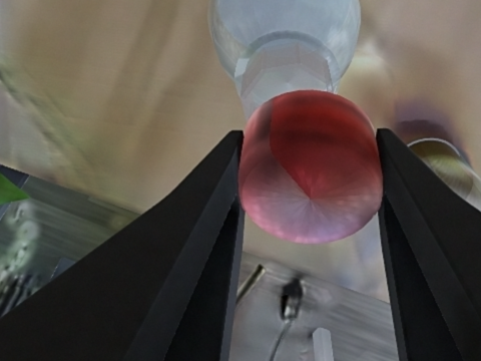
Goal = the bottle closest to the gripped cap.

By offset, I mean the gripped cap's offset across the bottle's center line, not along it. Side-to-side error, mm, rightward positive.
5 mm

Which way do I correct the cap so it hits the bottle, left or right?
left

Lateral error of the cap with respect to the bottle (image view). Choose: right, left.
Right

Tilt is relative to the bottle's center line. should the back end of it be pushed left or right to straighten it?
right

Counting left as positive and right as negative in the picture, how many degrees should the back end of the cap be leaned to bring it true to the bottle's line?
-4°

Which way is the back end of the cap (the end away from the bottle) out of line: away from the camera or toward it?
Away from the camera
